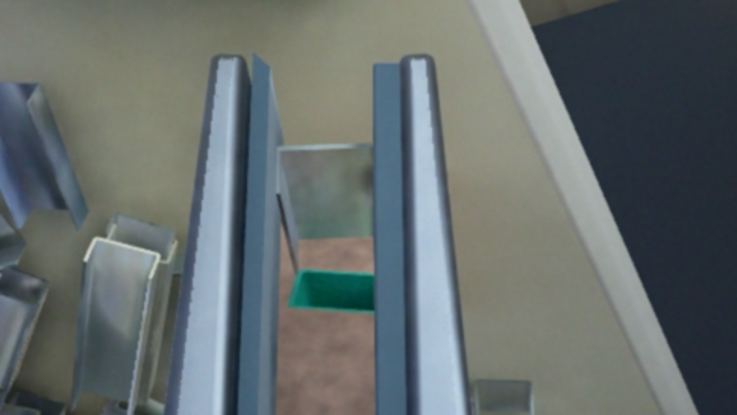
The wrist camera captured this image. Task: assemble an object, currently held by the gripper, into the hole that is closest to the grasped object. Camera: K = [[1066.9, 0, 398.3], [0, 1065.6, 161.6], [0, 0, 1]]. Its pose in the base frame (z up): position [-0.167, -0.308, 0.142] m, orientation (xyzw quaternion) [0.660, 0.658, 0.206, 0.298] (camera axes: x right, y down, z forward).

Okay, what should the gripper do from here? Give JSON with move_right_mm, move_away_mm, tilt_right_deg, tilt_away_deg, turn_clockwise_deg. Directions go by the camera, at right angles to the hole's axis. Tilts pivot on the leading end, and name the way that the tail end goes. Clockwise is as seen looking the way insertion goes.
{"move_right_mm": -0.2, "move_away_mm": 2.9, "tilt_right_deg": 0, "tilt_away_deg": 26, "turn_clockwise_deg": 10}
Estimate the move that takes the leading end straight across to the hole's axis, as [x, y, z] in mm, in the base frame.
[0.0, -0.9, -2.7]
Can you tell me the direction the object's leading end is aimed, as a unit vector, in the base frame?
[0.89, -0.12, -0.43]
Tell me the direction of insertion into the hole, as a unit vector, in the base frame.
[1.00, 0.00, 0.00]
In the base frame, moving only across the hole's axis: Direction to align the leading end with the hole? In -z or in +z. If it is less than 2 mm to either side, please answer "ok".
-z
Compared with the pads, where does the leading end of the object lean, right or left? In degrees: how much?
right, 0.1°
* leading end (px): [336, 253]
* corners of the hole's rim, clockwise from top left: [302, 271], [385, 276], [378, 311], [293, 305]
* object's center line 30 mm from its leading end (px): [328, 183]
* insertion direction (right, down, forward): [0.05, 0.75, 0.66]
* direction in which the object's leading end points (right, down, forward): [-0.02, 0.38, 0.93]
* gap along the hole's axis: 12 mm
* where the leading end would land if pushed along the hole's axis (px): [342, 304]
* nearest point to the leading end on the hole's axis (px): [333, 240]
